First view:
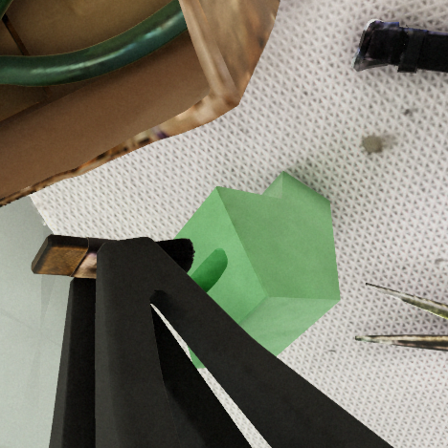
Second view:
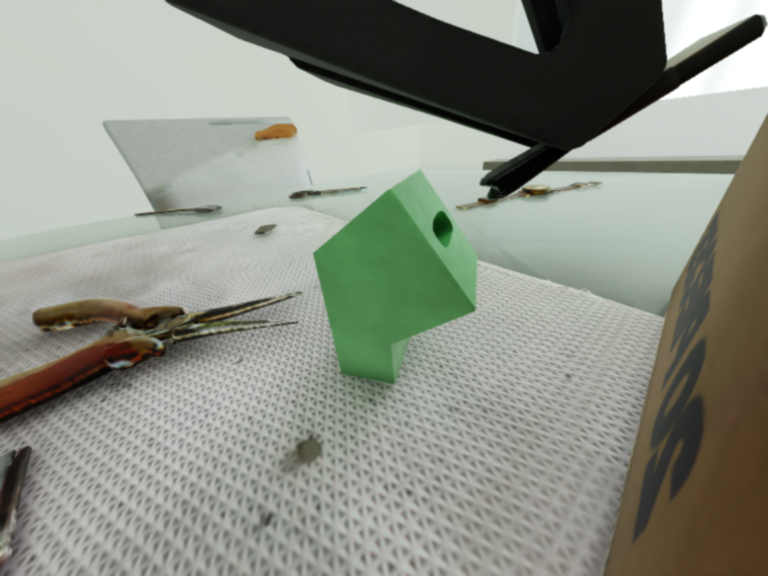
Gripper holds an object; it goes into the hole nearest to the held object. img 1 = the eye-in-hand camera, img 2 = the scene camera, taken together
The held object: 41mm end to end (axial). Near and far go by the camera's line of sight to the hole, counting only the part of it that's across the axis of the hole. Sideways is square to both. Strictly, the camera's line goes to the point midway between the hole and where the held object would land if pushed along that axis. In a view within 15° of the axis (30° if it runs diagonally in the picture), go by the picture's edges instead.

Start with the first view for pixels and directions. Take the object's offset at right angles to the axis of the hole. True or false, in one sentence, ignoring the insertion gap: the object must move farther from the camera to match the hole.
True, it must move farther from the camera.
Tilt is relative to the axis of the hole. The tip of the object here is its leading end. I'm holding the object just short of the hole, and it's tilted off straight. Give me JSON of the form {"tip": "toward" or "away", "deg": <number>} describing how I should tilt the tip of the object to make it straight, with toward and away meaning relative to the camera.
{"tip": "away", "deg": 3}
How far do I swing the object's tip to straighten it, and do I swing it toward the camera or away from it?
3°, away from the camera
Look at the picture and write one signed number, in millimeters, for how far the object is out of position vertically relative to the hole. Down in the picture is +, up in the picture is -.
-2.6 mm
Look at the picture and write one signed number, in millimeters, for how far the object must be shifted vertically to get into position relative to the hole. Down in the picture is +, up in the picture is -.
+2.6 mm
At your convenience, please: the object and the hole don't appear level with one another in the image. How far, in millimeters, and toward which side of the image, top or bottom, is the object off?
Toward the top, 2.6 mm
